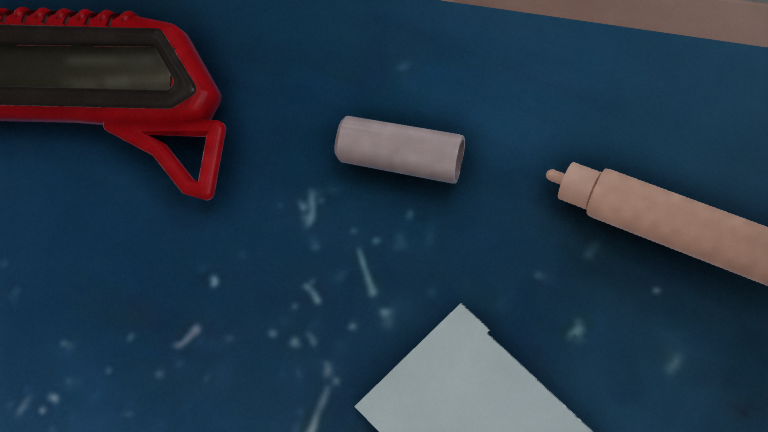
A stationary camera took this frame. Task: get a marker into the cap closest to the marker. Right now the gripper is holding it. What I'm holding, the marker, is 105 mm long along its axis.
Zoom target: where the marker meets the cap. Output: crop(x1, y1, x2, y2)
crop(400, 20, 720, 340)
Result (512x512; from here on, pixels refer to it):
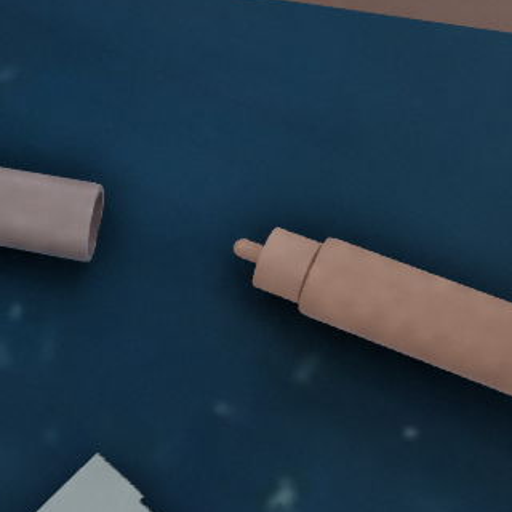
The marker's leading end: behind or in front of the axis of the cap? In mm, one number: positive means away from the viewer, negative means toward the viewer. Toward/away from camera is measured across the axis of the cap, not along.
2.0
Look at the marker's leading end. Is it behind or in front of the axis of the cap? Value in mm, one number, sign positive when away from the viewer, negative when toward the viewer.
2.0
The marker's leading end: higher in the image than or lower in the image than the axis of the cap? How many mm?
0.5 mm higher
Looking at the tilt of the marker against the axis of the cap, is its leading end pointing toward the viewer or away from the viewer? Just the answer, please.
Away
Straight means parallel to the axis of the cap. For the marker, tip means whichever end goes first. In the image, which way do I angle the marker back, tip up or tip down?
Tip down
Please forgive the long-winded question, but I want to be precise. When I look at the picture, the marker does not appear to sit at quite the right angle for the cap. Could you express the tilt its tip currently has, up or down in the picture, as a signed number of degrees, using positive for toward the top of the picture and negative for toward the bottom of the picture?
+11°
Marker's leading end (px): x=234, y=244
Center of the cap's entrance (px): x=95, y=223
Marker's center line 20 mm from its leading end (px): x=369, y=295
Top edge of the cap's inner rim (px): x=101, y=190
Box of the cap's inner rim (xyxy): [87, 190, 102, 256]
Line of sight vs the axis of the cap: 82°
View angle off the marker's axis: 78°
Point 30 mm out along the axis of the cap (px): x=304, y=260
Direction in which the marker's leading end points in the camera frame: [-0.85, -0.37, 0.37]
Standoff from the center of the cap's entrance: 20.1 mm
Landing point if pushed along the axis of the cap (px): x=97, y=220
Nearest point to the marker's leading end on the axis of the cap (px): x=233, y=248
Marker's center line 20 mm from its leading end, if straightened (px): x=377, y=270
